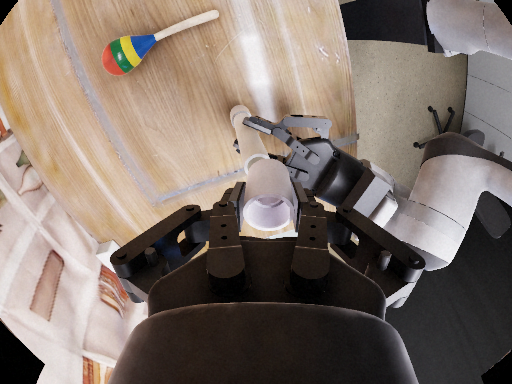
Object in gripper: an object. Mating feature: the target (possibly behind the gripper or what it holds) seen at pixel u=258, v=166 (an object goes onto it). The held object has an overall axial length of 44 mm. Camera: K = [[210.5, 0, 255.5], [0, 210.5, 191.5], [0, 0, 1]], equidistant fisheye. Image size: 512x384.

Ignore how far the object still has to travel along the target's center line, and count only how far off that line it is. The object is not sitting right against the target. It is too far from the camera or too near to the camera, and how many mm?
Too near to the camera, by 5.8 mm.
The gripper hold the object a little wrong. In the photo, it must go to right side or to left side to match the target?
Left side
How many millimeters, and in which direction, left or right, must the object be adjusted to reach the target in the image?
5.4 mm, left
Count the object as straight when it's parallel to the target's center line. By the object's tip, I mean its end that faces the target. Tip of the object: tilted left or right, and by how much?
Right by 11°
